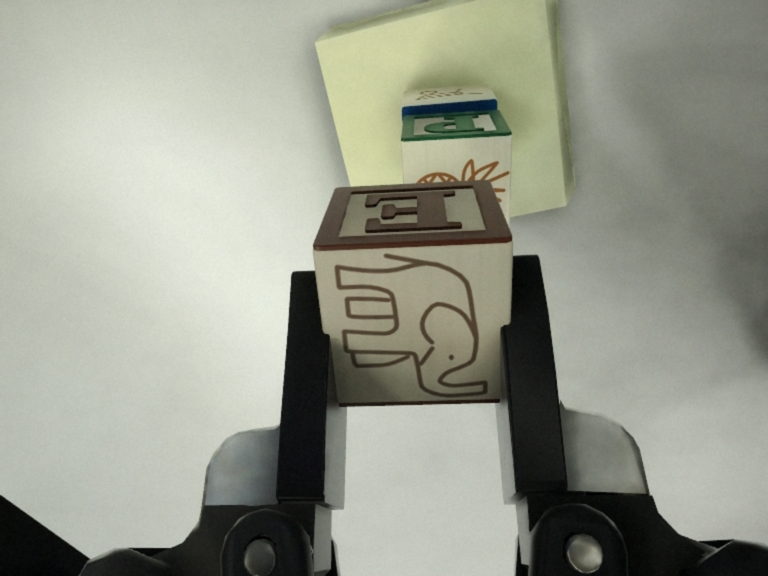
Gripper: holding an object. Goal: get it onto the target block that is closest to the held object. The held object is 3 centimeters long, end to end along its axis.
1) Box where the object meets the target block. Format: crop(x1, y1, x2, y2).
crop(250, 90, 620, 460)
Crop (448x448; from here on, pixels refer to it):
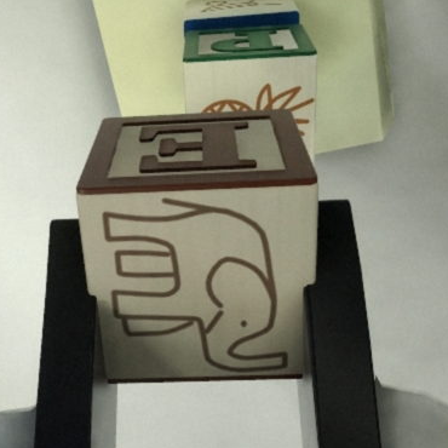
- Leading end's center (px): (199, 199)
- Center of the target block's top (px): (250, 120)
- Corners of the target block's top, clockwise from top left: (181, 58), (318, 50), (315, 177), (188, 183)
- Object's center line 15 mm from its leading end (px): (200, 239)
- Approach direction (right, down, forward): [0.05, -0.47, 0.88]
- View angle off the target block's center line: 19°
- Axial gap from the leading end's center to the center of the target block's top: 50.1 mm
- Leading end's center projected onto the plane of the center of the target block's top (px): (201, 107)
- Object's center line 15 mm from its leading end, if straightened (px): (199, 241)
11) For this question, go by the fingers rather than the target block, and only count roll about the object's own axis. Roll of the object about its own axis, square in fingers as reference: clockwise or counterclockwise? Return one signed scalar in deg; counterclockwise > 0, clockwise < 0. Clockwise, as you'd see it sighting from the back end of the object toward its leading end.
-1
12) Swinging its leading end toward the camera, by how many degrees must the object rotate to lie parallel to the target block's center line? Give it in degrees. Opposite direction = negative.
1
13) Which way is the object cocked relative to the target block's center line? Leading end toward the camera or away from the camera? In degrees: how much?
1° away
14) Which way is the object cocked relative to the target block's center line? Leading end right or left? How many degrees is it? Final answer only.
1° left
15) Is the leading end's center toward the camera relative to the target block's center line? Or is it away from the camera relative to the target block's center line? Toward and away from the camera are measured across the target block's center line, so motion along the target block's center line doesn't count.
Toward
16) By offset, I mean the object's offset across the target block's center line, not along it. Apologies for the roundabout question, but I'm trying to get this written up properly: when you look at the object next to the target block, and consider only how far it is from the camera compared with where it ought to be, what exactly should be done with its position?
Move it farther from the camera
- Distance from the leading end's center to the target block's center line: 11.6 mm
